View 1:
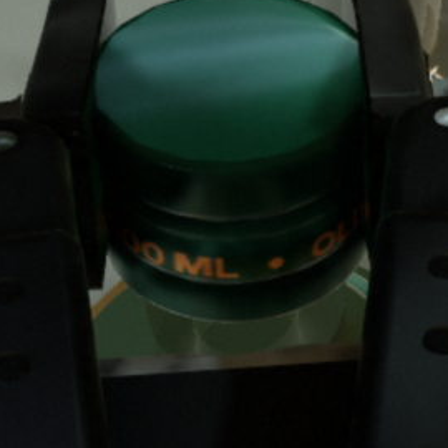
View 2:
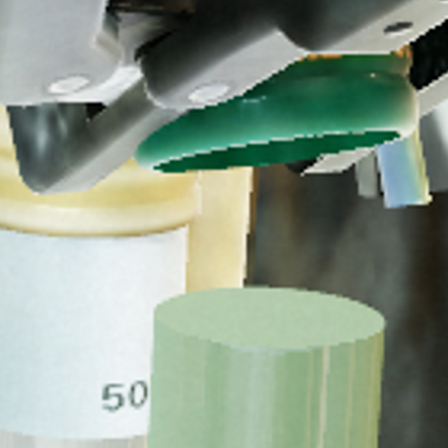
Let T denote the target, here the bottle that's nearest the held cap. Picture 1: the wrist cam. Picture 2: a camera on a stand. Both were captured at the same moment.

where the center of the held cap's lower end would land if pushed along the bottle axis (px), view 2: (268, 316)
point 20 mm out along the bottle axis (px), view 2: (277, 139)
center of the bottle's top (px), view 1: (246, 290)
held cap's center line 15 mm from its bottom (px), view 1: (234, 129)
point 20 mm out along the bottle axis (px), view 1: (239, 222)

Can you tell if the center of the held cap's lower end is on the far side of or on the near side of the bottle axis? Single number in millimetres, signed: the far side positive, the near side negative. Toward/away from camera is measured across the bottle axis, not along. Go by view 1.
0

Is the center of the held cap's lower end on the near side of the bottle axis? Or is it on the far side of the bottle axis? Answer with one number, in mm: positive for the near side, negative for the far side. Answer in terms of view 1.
0
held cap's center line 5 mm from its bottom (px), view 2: (271, 106)
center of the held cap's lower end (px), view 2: (276, 151)

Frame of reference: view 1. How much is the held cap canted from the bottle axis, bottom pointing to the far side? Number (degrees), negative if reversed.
-21

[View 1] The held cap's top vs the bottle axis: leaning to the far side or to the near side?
far side
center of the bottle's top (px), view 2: (268, 316)
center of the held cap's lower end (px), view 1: (239, 228)
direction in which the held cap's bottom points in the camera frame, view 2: [0.12, 0.99, -0.05]
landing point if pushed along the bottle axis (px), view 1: (245, 290)

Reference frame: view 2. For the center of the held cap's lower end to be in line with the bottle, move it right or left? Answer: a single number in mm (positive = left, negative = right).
0
